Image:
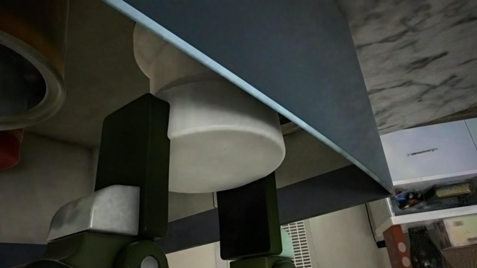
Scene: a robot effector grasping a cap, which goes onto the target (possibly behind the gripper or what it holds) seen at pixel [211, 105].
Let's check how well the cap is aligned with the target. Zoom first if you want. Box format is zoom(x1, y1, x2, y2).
zoom(90, 0, 330, 240)
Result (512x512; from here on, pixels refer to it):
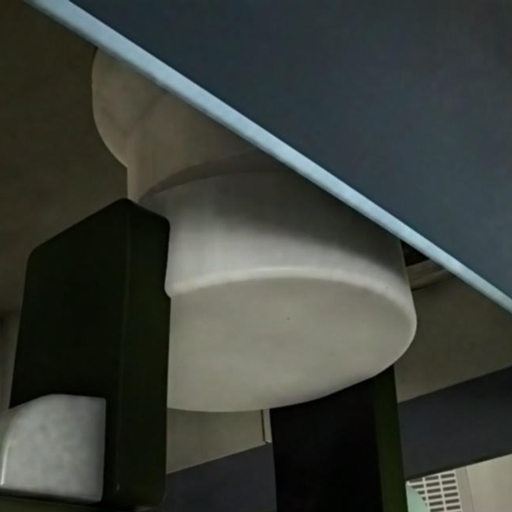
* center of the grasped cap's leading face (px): x=248, y=264
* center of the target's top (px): x=258, y=225
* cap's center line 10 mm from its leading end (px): x=254, y=321
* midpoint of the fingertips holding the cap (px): x=228, y=280
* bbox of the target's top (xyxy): [130, 154, 384, 279]
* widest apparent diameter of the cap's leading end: 310 px
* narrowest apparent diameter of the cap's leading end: 158 px
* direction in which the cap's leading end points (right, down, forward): [-0.13, -0.87, 0.48]
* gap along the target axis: 8 mm
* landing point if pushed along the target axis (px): x=244, y=217
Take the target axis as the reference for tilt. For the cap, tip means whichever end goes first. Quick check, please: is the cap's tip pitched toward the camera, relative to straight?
No
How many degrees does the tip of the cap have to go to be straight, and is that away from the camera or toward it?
4°, toward the camera
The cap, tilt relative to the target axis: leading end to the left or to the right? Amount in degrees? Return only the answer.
left, 1 degree
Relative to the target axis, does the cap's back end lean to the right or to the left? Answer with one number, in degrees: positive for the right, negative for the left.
+1
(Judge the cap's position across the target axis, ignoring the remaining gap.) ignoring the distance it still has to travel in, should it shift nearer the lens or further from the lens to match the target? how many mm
further from the lens, 3 mm
